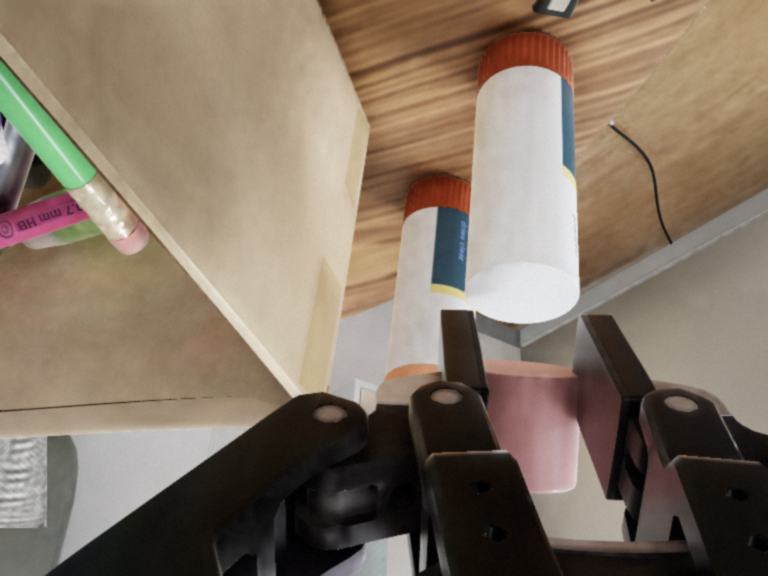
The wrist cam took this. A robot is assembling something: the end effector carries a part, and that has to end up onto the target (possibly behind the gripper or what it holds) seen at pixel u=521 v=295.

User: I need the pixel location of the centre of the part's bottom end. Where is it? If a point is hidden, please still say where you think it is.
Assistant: [519, 367]
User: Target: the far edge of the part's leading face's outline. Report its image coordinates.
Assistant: [521, 360]
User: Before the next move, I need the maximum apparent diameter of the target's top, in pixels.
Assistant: 114 px
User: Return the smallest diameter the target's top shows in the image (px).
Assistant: 62 px
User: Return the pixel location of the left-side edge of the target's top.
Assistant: [464, 294]
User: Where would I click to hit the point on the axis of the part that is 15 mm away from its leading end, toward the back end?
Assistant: [514, 435]
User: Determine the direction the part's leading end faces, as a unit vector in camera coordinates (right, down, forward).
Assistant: [0.06, -1.00, -0.04]
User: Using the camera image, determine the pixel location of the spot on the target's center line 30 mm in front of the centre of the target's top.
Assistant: [519, 411]
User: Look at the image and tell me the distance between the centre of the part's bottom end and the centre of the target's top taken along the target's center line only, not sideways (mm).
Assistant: 20.9 mm
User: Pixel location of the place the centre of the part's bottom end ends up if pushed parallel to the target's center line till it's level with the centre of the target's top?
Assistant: [520, 288]
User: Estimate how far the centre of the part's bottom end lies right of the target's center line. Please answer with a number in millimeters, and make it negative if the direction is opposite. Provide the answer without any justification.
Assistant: -0.3
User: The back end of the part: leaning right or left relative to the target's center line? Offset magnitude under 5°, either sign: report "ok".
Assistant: ok
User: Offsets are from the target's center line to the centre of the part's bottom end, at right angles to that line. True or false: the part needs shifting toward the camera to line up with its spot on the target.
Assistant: False
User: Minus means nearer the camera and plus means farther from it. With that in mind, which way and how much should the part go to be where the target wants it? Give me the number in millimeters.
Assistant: +2.8 mm
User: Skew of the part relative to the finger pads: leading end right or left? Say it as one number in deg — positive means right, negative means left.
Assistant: 2
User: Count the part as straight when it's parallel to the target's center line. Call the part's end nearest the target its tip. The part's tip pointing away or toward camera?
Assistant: toward
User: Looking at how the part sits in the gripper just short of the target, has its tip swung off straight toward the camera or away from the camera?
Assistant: Its tip has swung 35° toward the camera.
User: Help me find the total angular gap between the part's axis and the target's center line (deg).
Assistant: 35°
